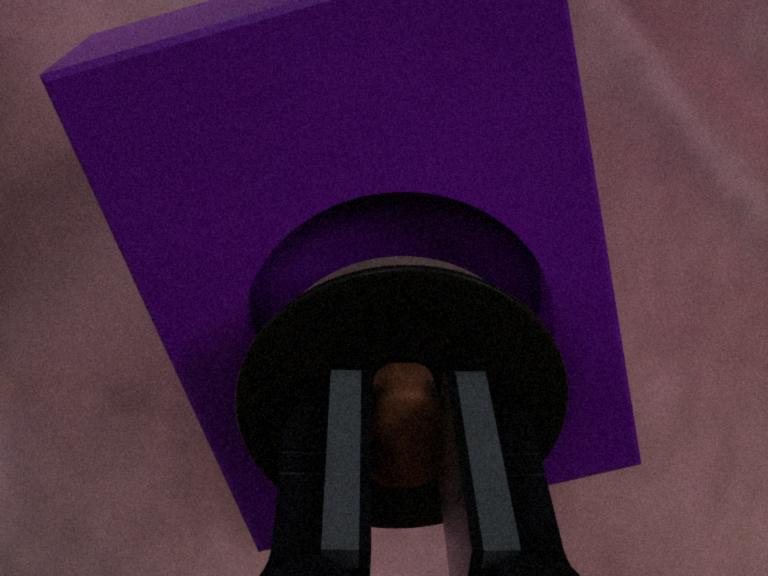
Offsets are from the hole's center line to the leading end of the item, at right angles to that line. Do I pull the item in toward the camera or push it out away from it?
Pull it in toward the camera, 4.3 mm.

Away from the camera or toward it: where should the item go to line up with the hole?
Toward it

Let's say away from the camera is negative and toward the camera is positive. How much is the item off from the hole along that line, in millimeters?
-4.3 mm

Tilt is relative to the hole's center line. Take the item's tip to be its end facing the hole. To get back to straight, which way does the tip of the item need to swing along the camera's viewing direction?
Away from the camera

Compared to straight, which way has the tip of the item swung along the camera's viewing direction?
Toward the camera

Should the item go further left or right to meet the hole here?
right

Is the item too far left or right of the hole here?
left

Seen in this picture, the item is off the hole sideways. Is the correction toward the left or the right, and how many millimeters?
Toward the right, 0.6 mm
